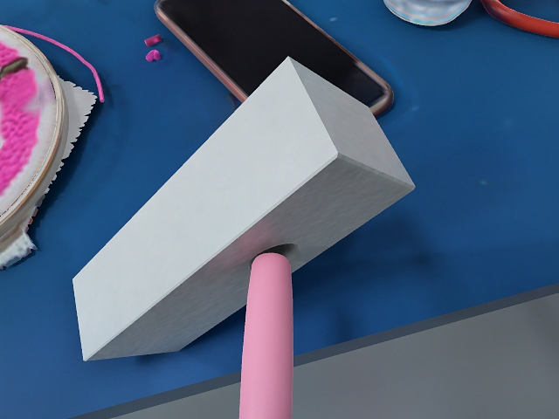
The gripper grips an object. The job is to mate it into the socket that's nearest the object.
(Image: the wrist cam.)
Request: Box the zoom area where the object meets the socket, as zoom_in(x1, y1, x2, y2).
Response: zoom_in(150, 159, 410, 419)
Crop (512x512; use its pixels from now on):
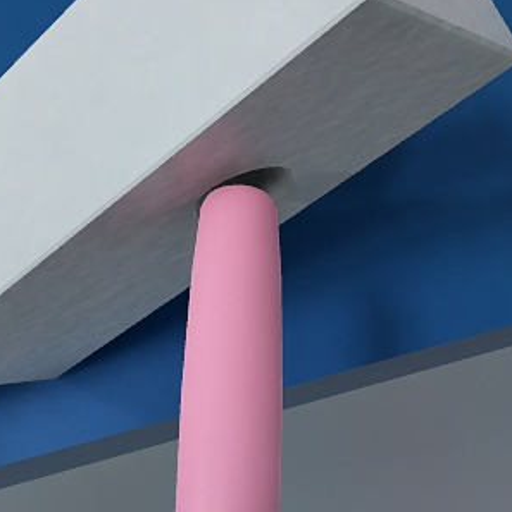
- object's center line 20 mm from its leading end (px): [234, 325]
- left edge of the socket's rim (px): [193, 214]

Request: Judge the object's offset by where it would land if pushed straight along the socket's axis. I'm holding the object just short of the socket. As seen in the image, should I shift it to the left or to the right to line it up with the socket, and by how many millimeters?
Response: To the right, 1.4 mm

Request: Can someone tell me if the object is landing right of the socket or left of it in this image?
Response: It's landing left of it.

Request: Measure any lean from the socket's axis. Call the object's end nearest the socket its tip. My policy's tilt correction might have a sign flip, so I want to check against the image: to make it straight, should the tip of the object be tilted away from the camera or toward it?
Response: The tip should be tilted toward the camera.

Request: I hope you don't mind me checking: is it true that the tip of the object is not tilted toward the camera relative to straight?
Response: Yes
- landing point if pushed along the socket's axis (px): [230, 180]
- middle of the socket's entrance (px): [245, 194]
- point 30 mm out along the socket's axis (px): [311, 370]
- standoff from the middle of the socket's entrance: 4.0 mm

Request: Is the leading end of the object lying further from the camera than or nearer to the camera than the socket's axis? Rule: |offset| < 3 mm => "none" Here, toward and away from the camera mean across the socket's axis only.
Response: nearer

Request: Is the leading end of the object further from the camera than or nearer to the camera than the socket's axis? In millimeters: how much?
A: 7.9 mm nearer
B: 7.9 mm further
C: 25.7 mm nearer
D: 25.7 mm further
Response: A
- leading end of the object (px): [239, 202]
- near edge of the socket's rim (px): [238, 174]
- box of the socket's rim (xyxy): [193, 166, 296, 221]
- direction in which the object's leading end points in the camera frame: [0.02, -0.79, 0.61]
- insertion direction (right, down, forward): [-0.33, -0.82, 0.46]

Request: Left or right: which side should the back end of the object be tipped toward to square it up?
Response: Right

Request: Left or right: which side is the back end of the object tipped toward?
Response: Left
